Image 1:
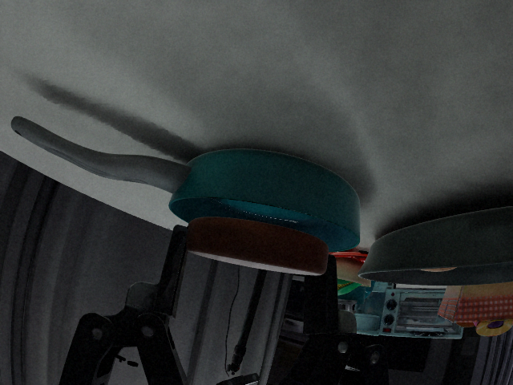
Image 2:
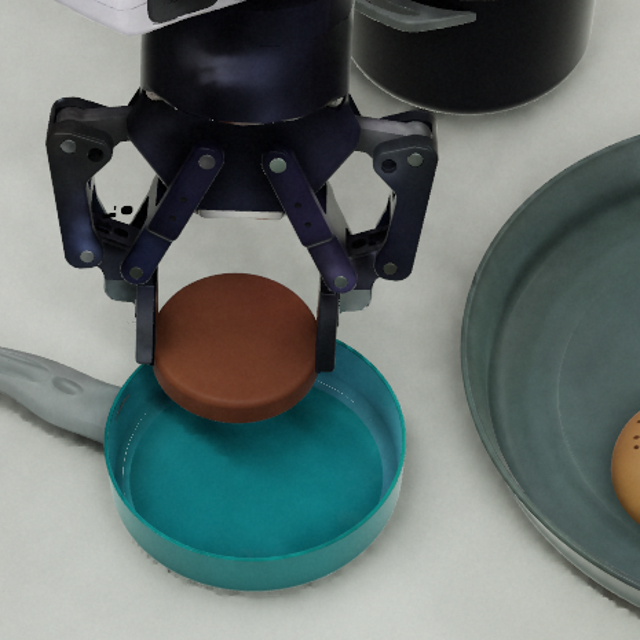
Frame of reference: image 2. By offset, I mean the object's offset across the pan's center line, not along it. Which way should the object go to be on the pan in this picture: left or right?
right
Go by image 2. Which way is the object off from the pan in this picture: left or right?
left
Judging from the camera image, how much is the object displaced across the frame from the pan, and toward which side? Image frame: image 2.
6.0 mm toward the left
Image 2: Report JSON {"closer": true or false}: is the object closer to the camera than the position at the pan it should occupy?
{"closer": false}
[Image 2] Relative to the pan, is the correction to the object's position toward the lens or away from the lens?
Toward the lens
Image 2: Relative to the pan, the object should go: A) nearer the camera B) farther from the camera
A
